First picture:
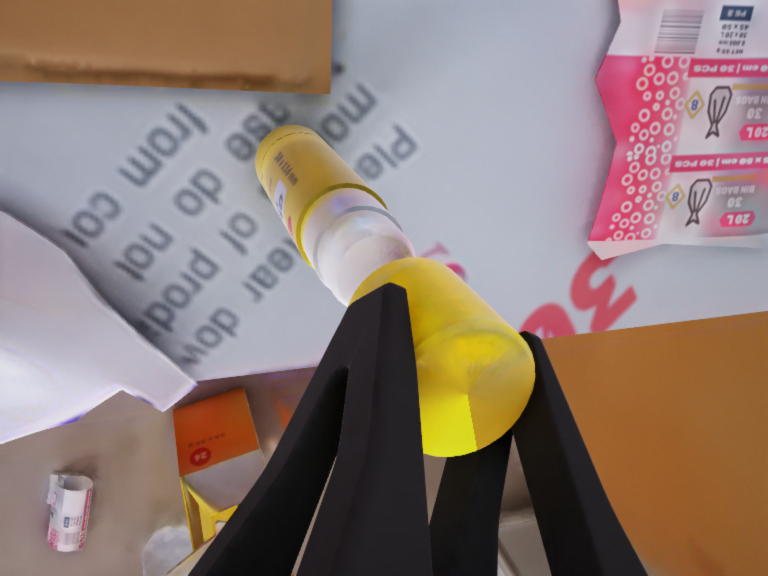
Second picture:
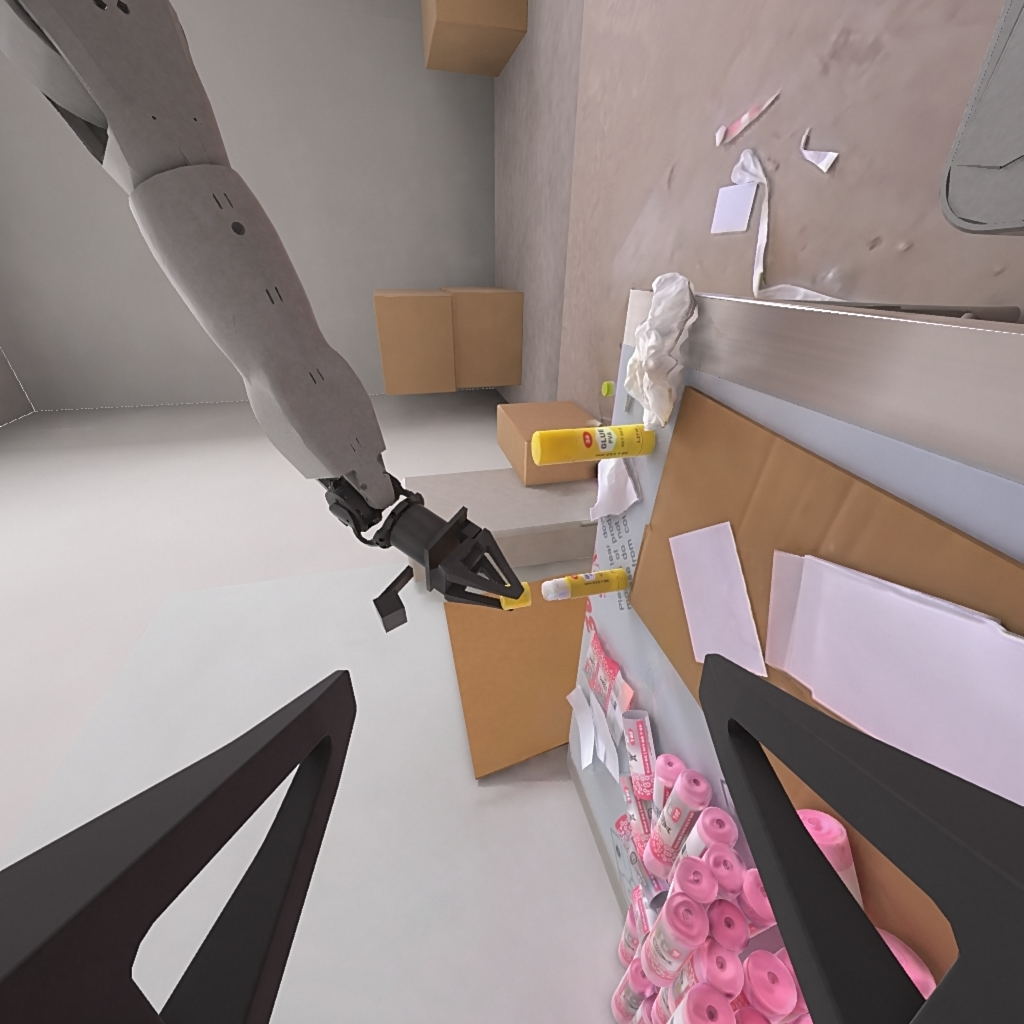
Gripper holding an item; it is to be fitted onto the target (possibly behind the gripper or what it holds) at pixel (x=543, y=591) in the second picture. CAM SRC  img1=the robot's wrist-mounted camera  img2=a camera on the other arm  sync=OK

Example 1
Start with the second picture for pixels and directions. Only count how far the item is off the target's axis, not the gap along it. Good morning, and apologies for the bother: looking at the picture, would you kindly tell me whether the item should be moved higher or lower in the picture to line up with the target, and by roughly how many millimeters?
Lower, by 0.6 mm
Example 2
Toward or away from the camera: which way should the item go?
Toward the camera
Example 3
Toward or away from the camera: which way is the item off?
Away from the camera
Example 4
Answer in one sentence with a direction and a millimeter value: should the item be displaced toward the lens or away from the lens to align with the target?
It should be displaced 2.0 mm toward the lens.
